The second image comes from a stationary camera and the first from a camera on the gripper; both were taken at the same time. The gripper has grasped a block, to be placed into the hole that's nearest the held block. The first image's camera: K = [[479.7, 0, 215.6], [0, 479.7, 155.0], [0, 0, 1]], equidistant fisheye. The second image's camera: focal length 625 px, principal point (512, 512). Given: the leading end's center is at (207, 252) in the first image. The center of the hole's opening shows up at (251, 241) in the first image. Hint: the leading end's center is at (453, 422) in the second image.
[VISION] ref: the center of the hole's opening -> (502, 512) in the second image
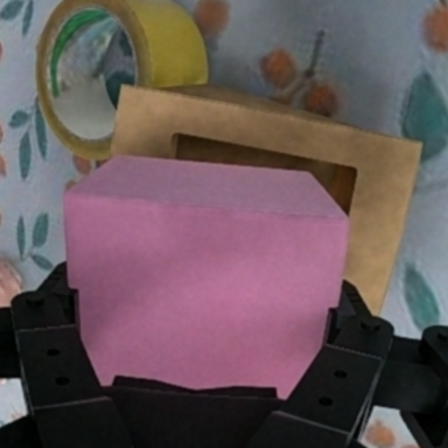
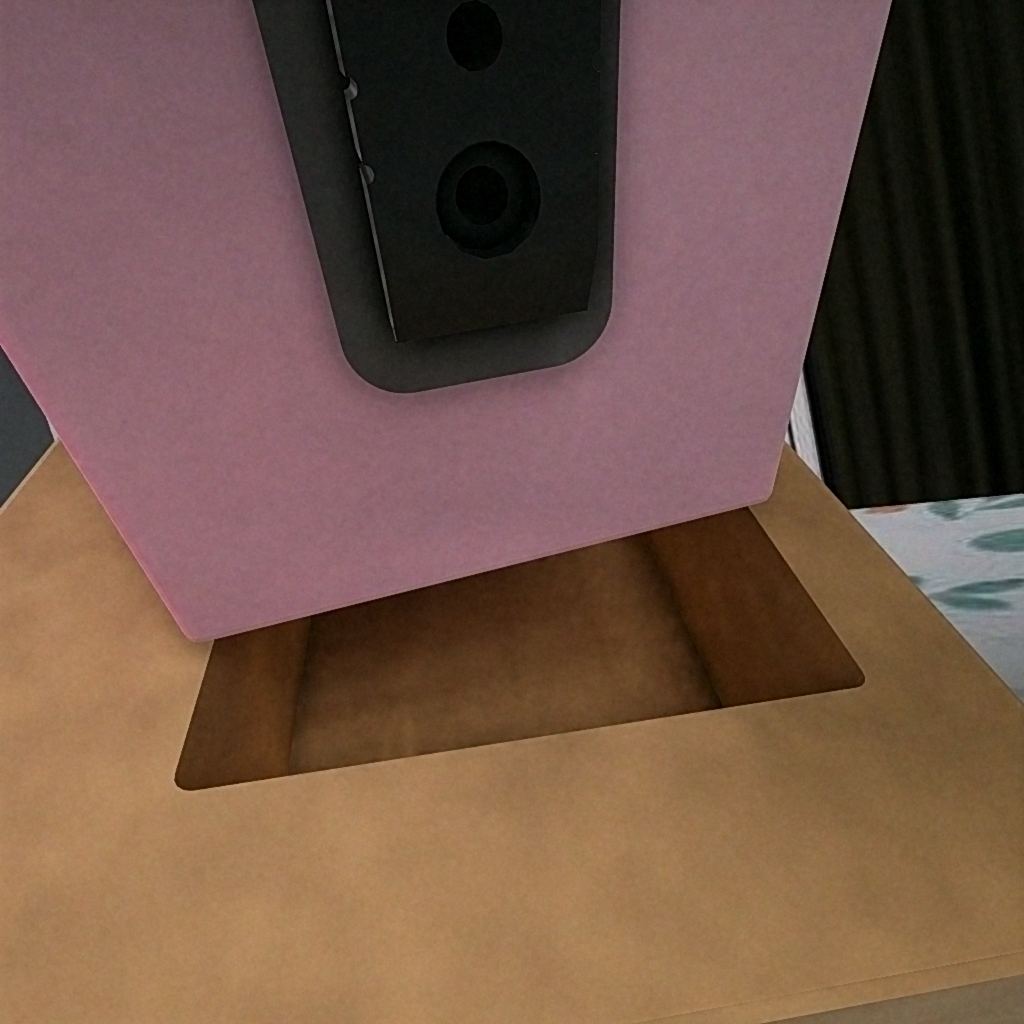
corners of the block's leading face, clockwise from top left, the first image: (116, 153), (315, 170), (290, 337), (113, 322)
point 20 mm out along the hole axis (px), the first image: (255, 257)
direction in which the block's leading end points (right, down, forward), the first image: [0.02, -0.18, 0.98]
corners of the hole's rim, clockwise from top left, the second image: (282, 406), (659, 380), (885, 697), (169, 791)
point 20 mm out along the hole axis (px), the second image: (501, 387)
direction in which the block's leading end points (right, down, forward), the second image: [0.08, 0.78, 0.62]
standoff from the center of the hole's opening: 6 mm
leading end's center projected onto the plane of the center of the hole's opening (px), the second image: (455, 454)
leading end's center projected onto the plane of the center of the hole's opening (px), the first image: (208, 248)
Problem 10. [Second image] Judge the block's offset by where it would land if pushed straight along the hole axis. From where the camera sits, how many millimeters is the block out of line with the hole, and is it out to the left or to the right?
7 mm, to the left
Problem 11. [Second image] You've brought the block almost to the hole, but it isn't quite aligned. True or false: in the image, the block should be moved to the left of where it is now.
False
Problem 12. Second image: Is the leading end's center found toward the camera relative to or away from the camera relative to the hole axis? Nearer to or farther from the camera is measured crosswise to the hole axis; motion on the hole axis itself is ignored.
away
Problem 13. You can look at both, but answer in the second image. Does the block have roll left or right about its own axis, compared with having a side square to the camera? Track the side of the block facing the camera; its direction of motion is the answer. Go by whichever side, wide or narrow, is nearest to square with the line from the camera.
right
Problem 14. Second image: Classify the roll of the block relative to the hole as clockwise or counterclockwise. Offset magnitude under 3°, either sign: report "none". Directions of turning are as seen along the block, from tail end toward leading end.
counterclockwise
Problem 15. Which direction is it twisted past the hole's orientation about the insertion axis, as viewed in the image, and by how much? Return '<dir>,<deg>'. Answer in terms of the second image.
counterclockwise,6
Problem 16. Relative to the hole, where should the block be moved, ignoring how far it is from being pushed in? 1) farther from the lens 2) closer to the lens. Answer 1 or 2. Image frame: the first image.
2
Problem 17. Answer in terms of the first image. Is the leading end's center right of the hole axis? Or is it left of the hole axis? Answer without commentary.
left
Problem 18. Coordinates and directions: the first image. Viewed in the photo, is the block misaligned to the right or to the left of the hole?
Left
